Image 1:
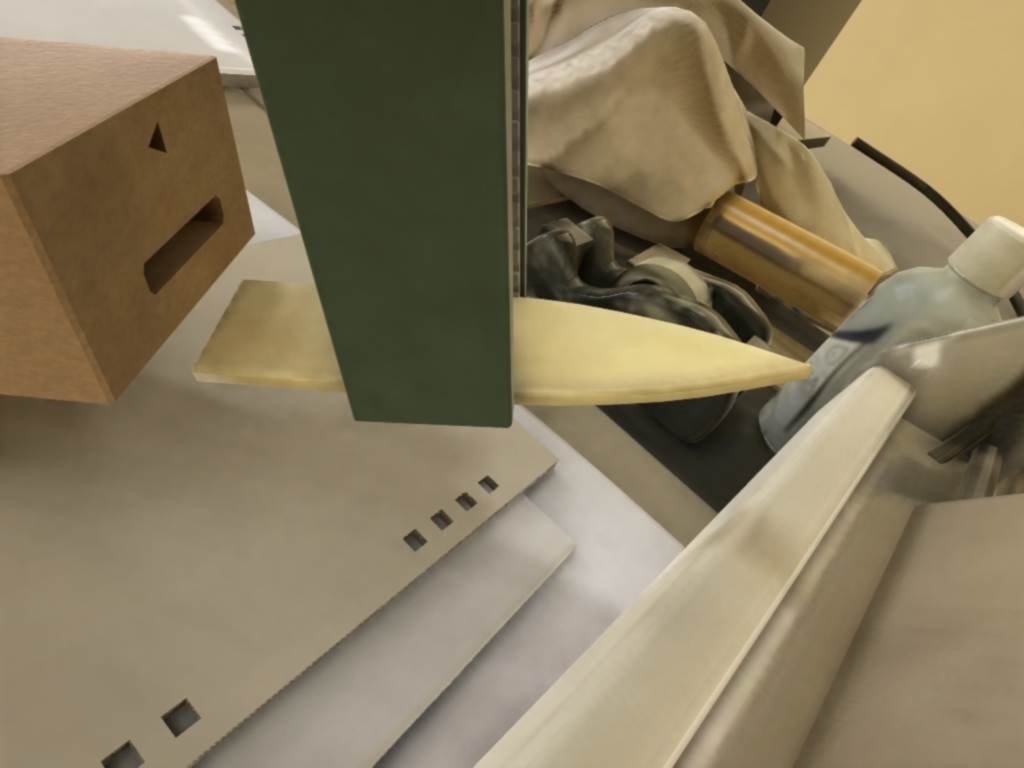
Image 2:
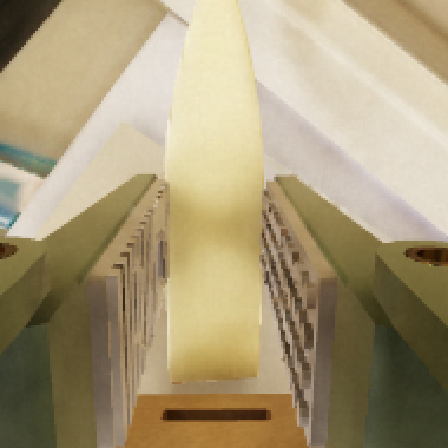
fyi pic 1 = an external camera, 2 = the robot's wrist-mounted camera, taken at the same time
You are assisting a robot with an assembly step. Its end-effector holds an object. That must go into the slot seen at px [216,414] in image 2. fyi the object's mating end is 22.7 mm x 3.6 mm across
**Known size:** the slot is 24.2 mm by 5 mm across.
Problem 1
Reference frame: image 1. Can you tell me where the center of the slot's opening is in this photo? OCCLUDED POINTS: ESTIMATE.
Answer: (187,241)
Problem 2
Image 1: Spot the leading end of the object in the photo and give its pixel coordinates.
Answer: (219,327)
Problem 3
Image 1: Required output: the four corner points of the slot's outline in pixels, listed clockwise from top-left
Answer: (140,266), (218,192), (225,221), (152,298)
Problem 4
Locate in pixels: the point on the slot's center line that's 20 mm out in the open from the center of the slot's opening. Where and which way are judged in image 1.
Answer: (319,253)
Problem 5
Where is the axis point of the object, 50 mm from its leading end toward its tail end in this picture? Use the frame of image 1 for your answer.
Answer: (513,348)
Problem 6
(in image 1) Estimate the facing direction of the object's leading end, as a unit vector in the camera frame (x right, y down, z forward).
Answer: [-1.00, -0.07, 0.03]
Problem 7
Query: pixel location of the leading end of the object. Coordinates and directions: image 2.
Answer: (214,379)
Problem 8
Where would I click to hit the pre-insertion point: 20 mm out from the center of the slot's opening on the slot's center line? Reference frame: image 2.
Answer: (217,328)
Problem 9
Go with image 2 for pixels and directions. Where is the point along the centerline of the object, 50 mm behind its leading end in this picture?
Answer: (215,179)
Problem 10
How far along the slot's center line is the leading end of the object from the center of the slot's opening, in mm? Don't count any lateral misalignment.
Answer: 0.5 mm
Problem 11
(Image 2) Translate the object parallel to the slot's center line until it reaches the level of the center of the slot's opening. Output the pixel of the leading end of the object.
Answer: (214,380)
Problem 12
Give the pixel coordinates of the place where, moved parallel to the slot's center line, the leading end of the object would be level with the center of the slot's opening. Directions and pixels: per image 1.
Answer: (216,326)
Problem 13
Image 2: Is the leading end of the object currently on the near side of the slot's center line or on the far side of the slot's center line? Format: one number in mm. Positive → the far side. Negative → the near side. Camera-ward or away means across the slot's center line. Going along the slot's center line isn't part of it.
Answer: 16.4
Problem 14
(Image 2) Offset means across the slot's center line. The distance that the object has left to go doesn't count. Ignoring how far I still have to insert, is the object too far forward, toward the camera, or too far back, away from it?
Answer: It's too far back.
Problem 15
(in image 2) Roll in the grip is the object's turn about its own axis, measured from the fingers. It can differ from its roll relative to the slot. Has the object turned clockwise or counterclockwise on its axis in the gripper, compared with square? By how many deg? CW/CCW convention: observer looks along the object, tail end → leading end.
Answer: Counterclockwise, 9°
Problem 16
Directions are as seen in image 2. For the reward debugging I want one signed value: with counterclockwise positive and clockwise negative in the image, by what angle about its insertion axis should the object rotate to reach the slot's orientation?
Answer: -9°
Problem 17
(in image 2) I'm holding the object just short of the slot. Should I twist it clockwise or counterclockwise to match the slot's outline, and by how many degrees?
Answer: Clockwise, 9 degrees.
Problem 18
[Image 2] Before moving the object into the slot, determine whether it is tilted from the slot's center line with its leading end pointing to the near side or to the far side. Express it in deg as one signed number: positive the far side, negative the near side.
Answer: 2
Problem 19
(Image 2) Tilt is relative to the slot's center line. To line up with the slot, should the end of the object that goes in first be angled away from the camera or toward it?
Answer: toward
